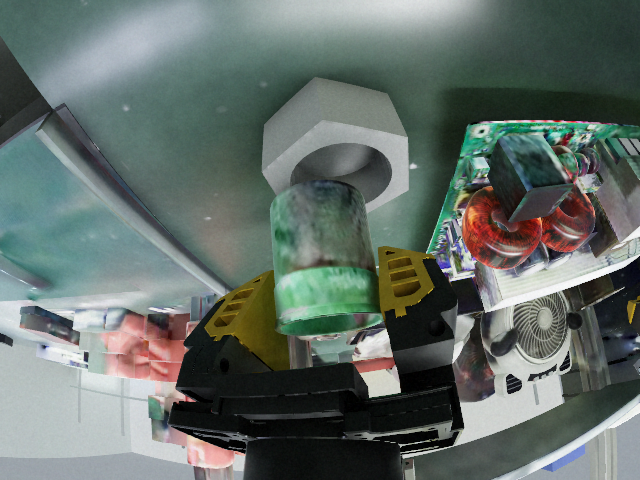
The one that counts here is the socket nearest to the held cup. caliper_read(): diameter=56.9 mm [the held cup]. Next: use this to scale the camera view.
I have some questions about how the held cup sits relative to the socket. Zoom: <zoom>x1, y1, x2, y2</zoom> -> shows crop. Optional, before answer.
<zoom>190, 100, 470, 380</zoom>
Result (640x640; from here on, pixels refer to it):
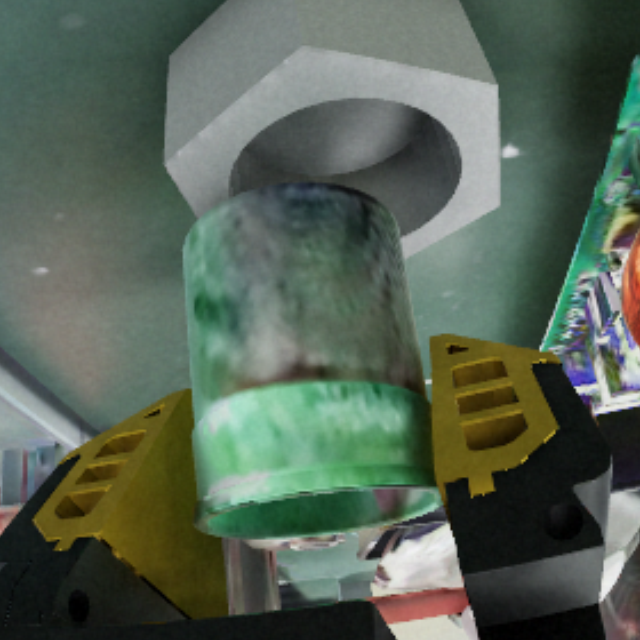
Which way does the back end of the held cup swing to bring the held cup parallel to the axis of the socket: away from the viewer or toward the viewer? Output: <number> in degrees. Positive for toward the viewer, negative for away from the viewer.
+2.0
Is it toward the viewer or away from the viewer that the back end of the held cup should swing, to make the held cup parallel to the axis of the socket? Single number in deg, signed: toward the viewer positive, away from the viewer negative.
+2.0
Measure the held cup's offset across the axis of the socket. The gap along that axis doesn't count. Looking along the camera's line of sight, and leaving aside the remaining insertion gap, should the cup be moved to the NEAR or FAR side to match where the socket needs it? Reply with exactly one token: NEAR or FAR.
NEAR
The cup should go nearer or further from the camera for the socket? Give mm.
Nearer, 15.1 mm.
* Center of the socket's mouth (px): [346, 185]
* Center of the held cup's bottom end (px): [291, 246]
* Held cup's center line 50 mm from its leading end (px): [312, 428]
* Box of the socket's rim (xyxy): [228, 98, 461, 253]
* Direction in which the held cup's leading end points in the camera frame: [-0.10, -0.88, 0.46]
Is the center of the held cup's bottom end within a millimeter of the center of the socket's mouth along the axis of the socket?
No
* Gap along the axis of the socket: 5.4 mm
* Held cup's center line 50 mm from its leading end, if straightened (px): [311, 426]
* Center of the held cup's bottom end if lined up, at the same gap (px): [349, 202]
